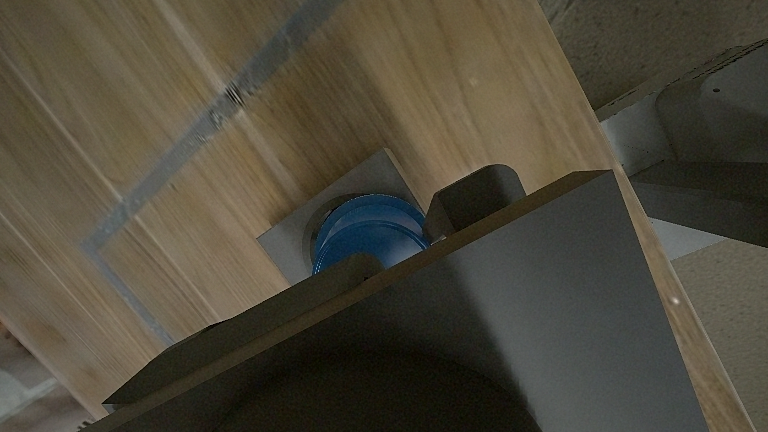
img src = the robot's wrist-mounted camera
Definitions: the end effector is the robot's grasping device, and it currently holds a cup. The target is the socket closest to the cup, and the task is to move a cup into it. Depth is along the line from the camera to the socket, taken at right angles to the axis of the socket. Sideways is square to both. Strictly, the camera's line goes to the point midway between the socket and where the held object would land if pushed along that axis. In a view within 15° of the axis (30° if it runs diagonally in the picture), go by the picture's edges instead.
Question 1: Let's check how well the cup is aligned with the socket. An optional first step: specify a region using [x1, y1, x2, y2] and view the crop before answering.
[220, 140, 500, 420]
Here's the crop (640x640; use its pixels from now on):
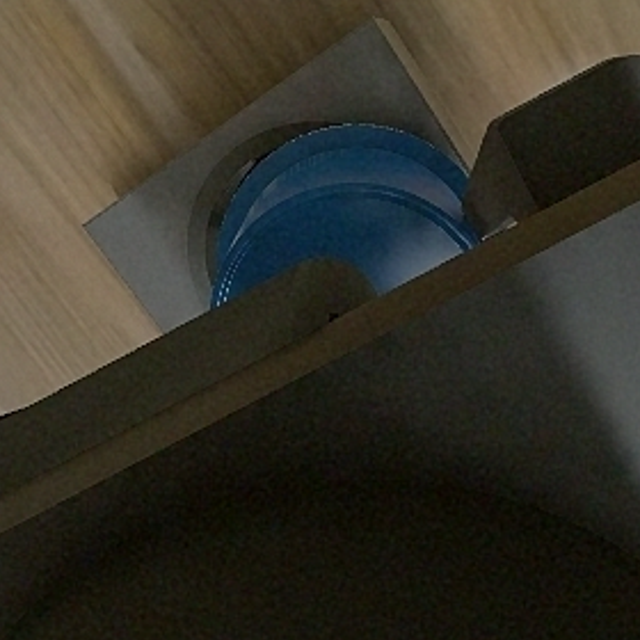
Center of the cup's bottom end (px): [358, 261]
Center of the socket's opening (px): [323, 266]
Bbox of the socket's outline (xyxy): [205, 142, 450, 377]
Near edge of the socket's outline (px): [382, 159]
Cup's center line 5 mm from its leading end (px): [358, 266]
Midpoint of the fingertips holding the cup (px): [363, 295]
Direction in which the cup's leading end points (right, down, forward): [-0.02, -0.14, 0.99]
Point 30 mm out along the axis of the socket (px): [294, 312]
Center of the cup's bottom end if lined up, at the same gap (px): [313, 281]
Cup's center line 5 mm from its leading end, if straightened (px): [354, 268]
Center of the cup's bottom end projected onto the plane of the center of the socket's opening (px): [365, 247]
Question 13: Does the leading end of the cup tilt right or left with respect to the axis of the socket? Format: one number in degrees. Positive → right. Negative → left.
-6
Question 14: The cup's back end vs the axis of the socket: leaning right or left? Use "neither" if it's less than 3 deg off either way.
Right
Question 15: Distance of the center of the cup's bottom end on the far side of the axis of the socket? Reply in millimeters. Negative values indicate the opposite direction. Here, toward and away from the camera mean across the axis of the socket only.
-13.4
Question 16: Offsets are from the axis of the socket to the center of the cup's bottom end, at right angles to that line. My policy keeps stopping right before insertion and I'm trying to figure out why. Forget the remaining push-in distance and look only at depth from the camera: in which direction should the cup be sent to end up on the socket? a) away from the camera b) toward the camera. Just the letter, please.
a
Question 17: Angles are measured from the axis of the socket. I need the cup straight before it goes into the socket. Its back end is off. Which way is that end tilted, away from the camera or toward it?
Toward the camera.
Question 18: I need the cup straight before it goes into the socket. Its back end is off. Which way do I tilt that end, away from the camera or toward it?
Away from the camera.
